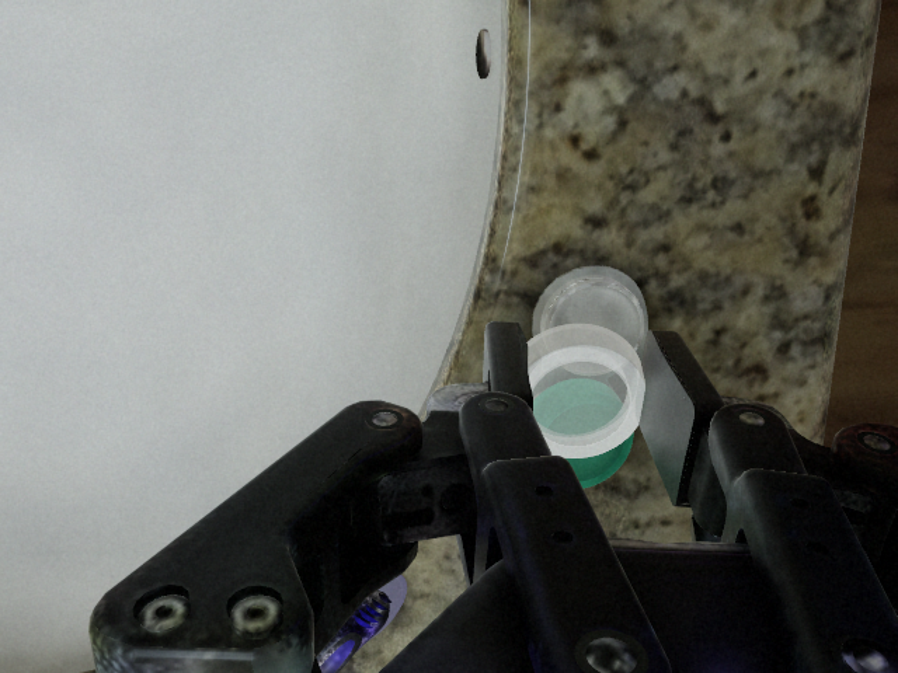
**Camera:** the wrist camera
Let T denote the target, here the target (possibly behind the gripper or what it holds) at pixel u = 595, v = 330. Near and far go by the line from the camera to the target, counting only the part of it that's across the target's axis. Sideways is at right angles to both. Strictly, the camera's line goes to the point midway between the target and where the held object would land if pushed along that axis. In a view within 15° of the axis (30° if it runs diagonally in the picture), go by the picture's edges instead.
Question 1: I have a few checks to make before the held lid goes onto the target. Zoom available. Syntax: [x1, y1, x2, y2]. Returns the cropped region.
[350, 190, 670, 510]
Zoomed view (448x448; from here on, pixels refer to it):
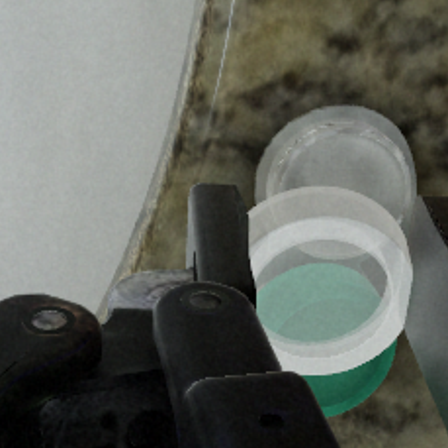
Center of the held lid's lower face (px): (312, 271)
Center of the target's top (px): (342, 195)
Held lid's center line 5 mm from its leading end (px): (316, 287)
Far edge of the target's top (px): (374, 249)
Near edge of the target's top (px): (309, 138)
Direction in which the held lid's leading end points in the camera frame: [0.01, -0.46, 0.89]
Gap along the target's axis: 28.7 mm
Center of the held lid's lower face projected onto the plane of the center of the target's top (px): (277, 205)
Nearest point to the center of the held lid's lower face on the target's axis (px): (387, 260)
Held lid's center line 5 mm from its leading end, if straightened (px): (319, 284)

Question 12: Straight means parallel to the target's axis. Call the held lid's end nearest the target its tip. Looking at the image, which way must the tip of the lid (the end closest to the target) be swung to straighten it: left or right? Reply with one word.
left

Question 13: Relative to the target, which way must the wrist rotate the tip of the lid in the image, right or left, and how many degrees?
Left, 7 degrees

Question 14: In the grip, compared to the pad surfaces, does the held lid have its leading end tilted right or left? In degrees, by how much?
0°

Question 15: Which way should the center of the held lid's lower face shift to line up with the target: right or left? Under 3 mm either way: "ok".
Right

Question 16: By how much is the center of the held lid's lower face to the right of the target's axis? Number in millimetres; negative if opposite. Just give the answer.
-11.4

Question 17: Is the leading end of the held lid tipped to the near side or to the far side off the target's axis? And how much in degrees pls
2° to the near side
